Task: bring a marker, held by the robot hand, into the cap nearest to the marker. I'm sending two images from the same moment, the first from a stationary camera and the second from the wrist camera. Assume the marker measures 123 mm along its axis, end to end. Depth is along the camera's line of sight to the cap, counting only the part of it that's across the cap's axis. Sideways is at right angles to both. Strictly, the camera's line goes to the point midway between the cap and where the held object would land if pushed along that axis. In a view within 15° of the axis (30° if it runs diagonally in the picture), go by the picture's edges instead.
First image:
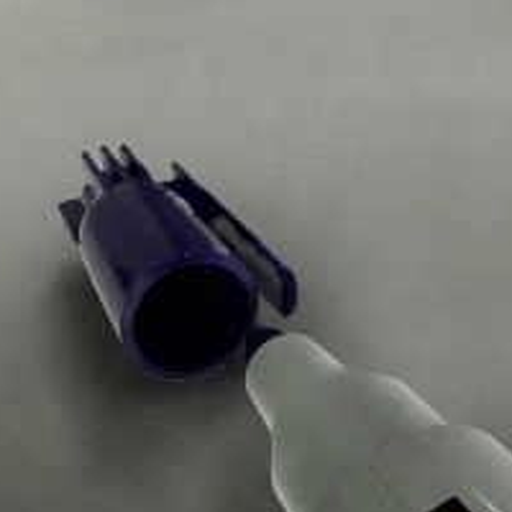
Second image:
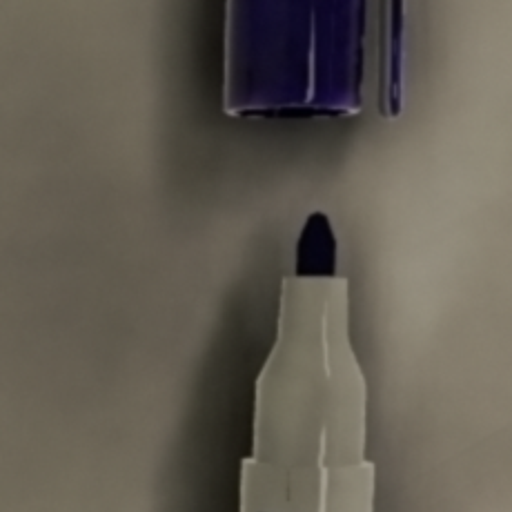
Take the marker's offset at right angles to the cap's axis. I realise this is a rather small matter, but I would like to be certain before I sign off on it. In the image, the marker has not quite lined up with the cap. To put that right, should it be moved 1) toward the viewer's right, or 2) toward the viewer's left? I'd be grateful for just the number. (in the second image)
2
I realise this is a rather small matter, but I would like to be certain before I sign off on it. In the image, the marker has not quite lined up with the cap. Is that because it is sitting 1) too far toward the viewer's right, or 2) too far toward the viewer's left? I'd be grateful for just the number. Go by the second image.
1
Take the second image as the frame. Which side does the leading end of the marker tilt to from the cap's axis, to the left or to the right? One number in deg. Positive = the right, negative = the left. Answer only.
0
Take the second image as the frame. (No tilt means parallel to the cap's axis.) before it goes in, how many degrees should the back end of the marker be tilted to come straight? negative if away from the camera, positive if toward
-4°
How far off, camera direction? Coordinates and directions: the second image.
3.2 mm too close to the camera.
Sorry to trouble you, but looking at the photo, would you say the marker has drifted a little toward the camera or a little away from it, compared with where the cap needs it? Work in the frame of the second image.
toward
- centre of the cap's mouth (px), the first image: [193, 319]
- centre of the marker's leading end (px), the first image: [253, 333]
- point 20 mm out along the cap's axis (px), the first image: [266, 427]
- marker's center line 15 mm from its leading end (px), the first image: [322, 416]
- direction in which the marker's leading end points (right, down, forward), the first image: [-0.39, -0.38, 0.84]
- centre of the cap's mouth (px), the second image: [291, 111]
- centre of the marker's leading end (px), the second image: [317, 211]
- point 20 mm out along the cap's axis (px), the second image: [285, 288]
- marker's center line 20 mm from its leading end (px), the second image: [310, 388]
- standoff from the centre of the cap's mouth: 11.2 mm
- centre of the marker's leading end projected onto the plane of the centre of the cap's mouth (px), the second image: [321, 108]
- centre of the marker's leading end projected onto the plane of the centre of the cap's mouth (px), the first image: [213, 282]
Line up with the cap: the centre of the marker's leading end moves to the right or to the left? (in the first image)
left
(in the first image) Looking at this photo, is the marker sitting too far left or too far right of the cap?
It's sitting too far right.
